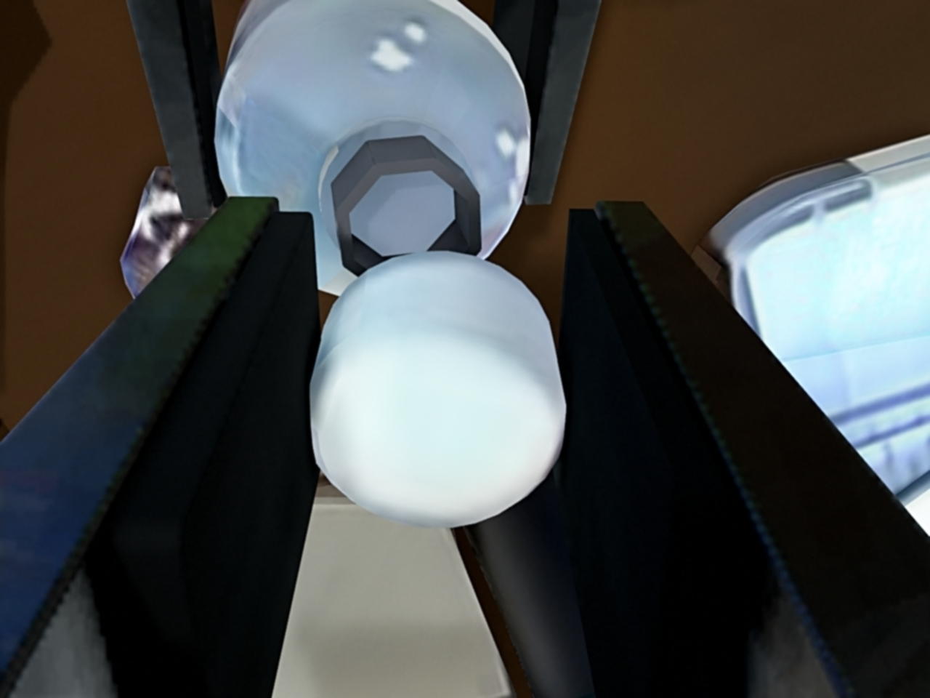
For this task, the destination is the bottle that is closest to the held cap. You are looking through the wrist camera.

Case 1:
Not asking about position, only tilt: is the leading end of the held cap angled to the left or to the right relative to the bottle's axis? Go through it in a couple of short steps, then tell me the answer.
Leading end at (437, 357)
10 mm back along its center line: (436, 419)
If it were straight, that would be at (458, 415)
The difference has a component of 21.9 px to the left
At about 11.86 px/mm, that's 21.9 / 11.86 = 1.8 mm
Its rear end leans asin(1.8 / 10) = 10° that way, so its leading end points to the right
So: right

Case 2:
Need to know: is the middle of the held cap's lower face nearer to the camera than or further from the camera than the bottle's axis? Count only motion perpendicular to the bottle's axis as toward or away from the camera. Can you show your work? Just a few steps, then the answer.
Leading end at (437, 357), bottle at (411, 231)
Gap along the axis ≈ 20.3 mm
Pushed straight on, it lands at (407, 270)
Its miss has a component of 35.5 px further from the camera
Scale that way ≈ 8.16 px/mm
Offset = 35.5 / 8.16 = 4.4 mm
So: further
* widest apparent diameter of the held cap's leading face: 232 px
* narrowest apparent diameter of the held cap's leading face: 198 px
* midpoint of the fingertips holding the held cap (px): (437, 332)
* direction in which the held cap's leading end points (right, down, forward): [-0.01, -0.51, 0.86]
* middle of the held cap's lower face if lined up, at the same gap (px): (443, 312)
